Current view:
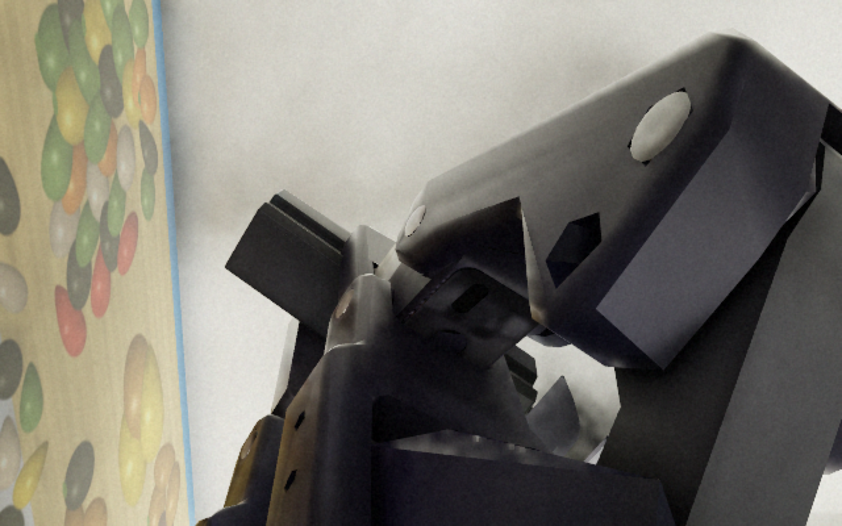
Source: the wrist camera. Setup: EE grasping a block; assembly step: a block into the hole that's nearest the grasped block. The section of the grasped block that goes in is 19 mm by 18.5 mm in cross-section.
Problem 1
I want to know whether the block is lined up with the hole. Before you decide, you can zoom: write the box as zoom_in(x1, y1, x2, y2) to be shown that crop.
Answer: zoom_in(260, 66, 720, 526)
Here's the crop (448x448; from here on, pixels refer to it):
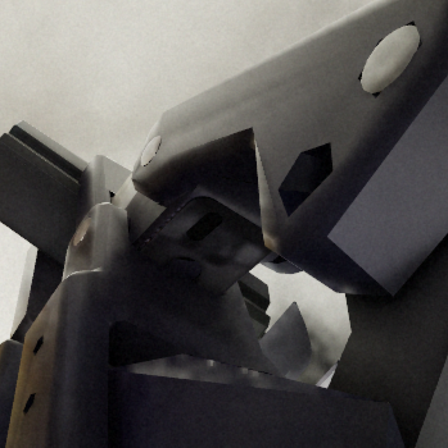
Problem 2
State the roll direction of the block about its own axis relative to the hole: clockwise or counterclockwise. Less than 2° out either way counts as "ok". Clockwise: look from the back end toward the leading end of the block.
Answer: ok
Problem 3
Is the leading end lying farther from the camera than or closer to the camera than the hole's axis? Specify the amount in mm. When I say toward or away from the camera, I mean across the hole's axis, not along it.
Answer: Farther, 9.3 mm
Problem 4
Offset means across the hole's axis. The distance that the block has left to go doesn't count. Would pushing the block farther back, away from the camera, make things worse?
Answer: Yes
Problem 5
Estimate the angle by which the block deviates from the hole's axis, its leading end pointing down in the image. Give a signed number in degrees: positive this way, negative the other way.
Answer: 3
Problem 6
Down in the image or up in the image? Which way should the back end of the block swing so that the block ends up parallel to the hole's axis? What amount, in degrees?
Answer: Down, 3°
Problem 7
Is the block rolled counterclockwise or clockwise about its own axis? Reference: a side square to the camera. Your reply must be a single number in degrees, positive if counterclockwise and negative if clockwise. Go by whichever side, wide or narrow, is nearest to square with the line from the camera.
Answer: -24
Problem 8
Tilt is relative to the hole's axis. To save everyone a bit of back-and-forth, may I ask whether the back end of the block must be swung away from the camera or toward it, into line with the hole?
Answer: Toward
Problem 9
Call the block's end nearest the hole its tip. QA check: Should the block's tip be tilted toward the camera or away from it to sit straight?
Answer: The tip should be tilted 7° away from the camera.
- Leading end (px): (247,333)
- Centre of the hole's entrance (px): (273,362)
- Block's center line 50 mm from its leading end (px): (60,207)
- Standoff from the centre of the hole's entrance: 3.9 mm
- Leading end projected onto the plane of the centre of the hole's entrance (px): (261,342)
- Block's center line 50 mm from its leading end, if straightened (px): (54,218)
